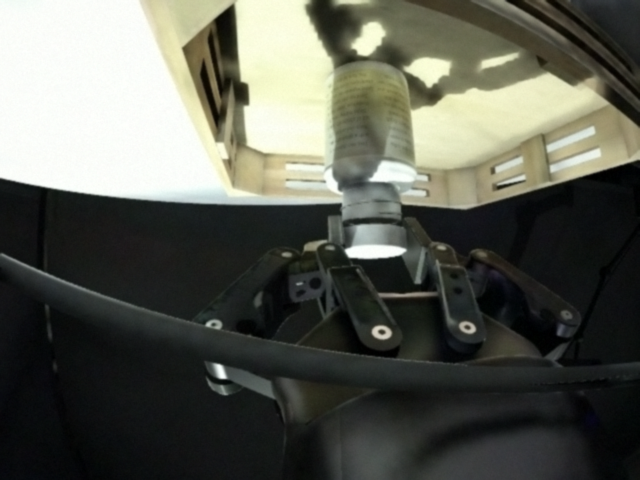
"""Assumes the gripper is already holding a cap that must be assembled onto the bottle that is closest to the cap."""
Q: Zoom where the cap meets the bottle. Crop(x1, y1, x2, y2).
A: crop(330, 180, 440, 290)
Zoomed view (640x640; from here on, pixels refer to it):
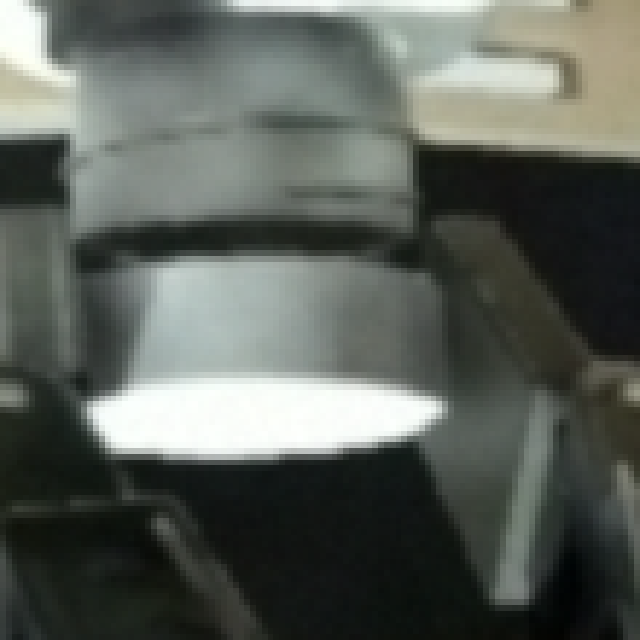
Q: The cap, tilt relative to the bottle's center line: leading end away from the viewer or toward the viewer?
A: away
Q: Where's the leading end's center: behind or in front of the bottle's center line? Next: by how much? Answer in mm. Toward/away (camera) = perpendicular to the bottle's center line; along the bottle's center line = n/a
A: Can't tell exactly from this view: somewhere between 17.0 mm in front and 1.0 mm behind. A closer look or another angle would help.
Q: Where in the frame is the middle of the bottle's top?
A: [242, 243]
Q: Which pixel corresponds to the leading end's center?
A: [243, 309]
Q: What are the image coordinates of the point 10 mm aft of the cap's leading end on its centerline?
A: [245, 410]
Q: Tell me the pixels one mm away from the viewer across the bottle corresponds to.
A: 1.4
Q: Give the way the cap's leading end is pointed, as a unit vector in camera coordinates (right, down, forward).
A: [0.01, -0.98, 0.22]
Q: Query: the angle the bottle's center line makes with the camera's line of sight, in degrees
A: 82.0°
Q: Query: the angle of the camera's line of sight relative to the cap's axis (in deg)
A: 76.2°
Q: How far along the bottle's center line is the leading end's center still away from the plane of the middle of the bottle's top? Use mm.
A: 7.1 mm
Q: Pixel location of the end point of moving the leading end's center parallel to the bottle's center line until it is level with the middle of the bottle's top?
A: [242, 236]
